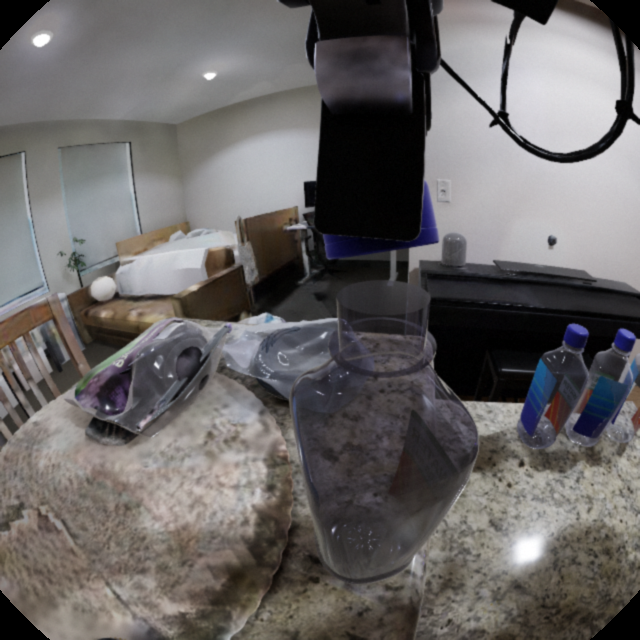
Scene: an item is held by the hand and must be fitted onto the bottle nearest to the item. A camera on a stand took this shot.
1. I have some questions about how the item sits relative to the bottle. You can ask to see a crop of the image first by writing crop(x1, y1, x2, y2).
crop(290, 180, 490, 380)
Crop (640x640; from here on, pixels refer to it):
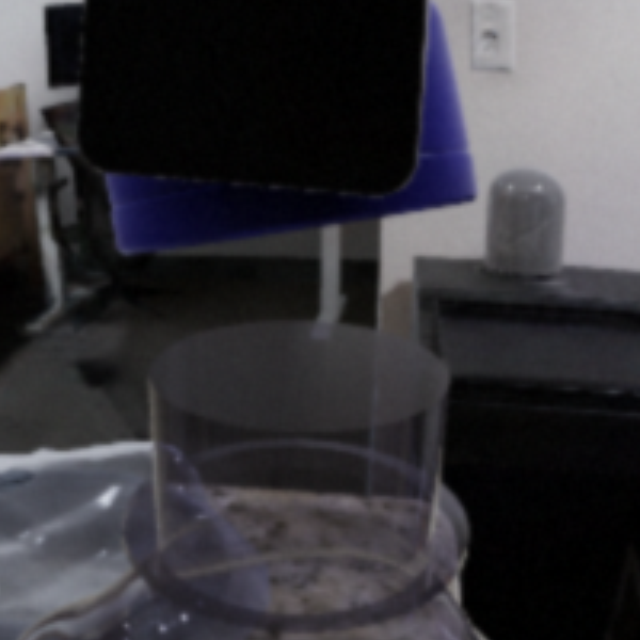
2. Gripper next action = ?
Tilt the item's tail end 9° right and 11° closer to the camera, pivoting on its lower end. Shift the item 4.3 mm closer to the camera. Then slide it straight on.
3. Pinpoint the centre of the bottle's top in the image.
(299, 367)
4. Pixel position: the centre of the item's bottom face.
(298, 223)
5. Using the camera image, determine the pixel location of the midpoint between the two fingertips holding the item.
(282, 183)
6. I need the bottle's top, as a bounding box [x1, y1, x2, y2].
[148, 320, 449, 432]
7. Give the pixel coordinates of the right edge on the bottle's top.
(449, 371)
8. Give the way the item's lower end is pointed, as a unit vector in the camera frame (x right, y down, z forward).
[0.19, 0.96, 0.23]
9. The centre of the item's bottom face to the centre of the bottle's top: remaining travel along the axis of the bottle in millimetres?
11.4 mm
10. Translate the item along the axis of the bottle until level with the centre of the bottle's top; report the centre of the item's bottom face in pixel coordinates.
(298, 350)
